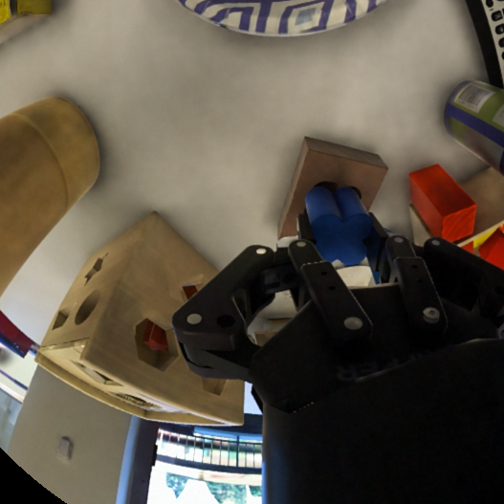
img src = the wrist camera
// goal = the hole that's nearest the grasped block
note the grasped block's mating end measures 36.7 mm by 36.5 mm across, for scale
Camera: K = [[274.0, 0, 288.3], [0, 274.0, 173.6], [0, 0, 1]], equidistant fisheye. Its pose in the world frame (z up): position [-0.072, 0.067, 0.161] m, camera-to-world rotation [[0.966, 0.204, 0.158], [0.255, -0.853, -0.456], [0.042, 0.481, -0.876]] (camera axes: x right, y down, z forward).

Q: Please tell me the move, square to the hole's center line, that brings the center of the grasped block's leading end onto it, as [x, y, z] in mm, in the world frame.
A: [2.0, 0.9, 0.0]
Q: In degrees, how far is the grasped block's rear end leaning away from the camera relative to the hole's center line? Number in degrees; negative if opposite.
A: -9
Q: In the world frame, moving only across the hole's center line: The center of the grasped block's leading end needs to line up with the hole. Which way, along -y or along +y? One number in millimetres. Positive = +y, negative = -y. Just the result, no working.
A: 1
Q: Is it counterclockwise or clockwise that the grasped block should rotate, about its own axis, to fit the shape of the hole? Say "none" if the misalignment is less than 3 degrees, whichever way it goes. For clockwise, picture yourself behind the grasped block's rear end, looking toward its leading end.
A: Clockwise
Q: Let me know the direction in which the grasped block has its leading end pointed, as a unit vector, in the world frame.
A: [0.06, -0.14, -0.99]
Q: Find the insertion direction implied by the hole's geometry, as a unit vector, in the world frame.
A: [0.00, 0.00, -1.00]
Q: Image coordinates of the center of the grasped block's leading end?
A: (330, 210)
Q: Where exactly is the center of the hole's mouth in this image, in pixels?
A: (332, 206)
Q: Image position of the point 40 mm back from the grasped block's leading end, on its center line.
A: (341, 242)
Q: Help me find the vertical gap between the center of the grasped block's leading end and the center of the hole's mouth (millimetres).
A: 4 mm
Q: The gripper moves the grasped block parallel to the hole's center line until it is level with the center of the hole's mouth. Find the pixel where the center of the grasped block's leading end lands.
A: (329, 206)
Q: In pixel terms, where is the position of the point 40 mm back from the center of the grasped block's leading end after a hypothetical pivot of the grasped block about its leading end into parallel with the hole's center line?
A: (341, 250)
